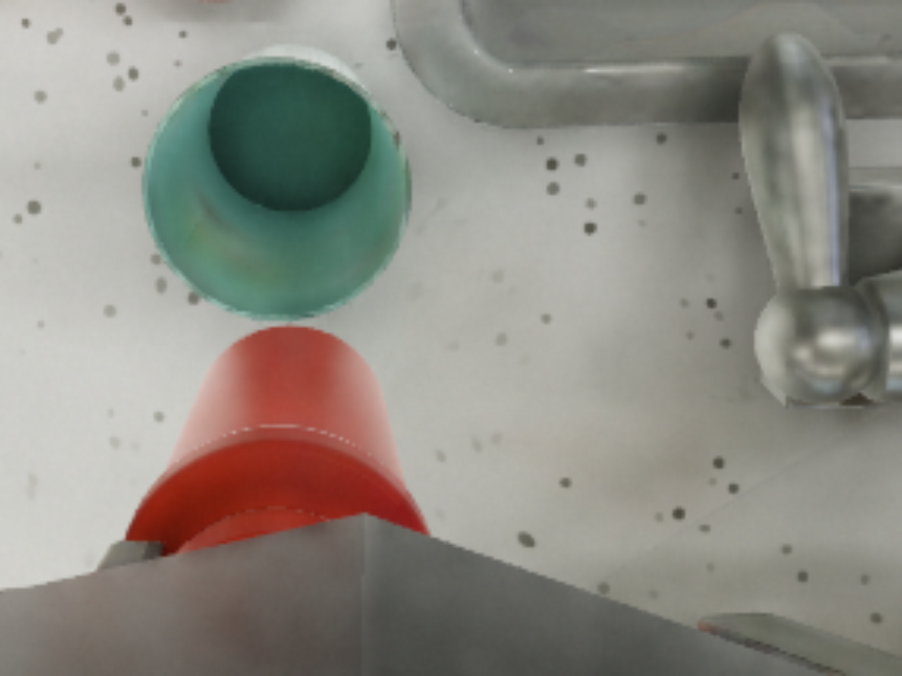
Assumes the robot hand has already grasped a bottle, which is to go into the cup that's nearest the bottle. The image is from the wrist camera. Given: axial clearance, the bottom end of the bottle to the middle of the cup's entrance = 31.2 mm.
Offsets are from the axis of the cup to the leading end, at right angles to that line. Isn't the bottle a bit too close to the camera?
No
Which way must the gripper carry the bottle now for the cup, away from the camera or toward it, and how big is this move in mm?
Toward the camera, 29.7 mm.
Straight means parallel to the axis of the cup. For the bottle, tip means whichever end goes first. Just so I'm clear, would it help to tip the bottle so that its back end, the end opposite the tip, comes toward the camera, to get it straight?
No
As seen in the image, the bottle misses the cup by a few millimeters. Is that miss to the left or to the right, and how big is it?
To the right, 7.8 mm
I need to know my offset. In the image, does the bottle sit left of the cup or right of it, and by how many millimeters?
Right of it, 7.8 mm
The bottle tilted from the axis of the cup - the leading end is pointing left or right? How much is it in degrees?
0.2° left
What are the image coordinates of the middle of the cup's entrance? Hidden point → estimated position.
(276, 193)
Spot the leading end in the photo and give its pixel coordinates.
(290, 415)
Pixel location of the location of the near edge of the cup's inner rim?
(294, 65)
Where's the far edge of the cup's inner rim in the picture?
(259, 315)
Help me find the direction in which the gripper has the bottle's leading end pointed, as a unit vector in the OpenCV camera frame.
[-0.01, -0.20, 0.98]
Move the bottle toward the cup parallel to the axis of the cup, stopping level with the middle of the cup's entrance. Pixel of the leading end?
(296, 356)
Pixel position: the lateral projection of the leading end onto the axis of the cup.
(267, 234)
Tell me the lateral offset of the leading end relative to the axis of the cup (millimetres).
30.7
